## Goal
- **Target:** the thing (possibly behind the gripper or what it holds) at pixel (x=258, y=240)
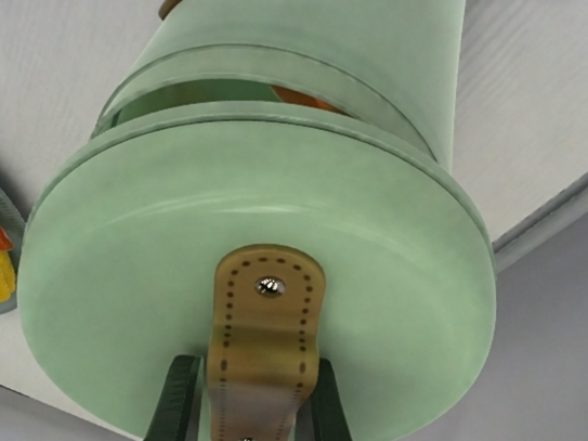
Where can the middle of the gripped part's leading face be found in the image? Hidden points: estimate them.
(263, 295)
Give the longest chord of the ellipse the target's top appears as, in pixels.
377 px
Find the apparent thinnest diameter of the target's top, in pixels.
260 px
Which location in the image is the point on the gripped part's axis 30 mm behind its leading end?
(255, 401)
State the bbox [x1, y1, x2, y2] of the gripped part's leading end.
[27, 101, 492, 406]
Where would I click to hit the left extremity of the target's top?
(78, 182)
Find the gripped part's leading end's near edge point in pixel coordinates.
(325, 108)
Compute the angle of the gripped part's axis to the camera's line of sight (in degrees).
51 degrees
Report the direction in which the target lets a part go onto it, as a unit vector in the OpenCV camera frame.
[0.18, -0.77, 0.61]
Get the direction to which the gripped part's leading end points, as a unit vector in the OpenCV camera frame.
[0.01, -0.79, 0.61]
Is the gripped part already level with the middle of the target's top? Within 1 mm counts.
no
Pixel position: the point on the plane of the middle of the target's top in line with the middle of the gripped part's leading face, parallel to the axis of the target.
(284, 225)
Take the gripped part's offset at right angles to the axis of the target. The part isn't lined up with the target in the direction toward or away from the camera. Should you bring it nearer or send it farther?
Farther
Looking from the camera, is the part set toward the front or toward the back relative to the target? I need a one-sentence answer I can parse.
It is set toward the front.
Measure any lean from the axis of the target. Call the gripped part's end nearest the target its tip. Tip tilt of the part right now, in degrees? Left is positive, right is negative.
+9°
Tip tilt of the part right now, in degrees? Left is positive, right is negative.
+9°
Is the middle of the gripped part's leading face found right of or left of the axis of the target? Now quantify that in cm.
right, 0.57 cm
